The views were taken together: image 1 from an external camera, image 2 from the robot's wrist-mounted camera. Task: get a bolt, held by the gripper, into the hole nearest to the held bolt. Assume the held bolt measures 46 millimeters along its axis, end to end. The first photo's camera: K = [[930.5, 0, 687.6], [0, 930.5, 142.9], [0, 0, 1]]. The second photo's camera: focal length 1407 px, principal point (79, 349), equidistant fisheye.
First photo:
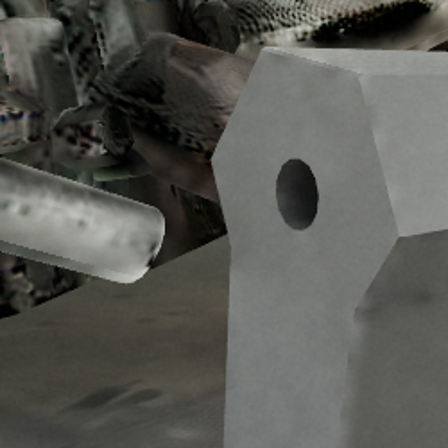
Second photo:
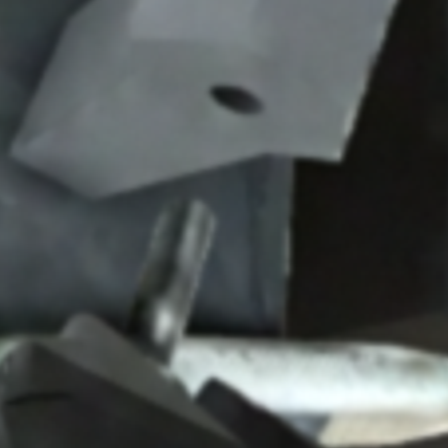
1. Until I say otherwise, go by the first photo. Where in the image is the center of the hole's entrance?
(296, 194)
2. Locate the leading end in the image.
(144, 246)
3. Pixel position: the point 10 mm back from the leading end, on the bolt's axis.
(45, 217)
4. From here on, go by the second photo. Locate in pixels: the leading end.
(188, 216)
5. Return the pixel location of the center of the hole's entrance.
(237, 100)
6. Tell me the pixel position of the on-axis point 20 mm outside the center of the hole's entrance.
(190, 218)
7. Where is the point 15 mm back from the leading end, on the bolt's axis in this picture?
(165, 290)
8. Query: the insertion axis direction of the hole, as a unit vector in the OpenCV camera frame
[0.37, -0.91, 0.20]
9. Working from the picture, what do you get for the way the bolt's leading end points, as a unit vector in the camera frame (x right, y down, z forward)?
[0.26, -0.75, 0.60]
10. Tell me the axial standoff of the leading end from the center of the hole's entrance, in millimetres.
19
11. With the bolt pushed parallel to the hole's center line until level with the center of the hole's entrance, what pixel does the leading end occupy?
(231, 108)
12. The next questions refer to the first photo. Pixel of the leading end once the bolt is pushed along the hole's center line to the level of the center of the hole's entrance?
(299, 223)
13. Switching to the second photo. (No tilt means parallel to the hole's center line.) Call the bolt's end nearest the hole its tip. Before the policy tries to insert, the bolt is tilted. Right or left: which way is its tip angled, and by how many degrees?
Left, 3.2 degrees
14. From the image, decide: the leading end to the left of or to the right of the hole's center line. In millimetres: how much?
0 mm
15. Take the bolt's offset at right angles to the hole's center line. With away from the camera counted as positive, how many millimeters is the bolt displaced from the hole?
4 mm
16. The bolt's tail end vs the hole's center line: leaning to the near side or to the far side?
Near side
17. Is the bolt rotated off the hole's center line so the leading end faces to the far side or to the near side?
Far side
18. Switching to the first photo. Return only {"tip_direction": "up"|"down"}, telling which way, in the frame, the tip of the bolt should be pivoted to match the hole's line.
{"tip_direction": "up"}
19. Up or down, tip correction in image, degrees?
Up 25.2°
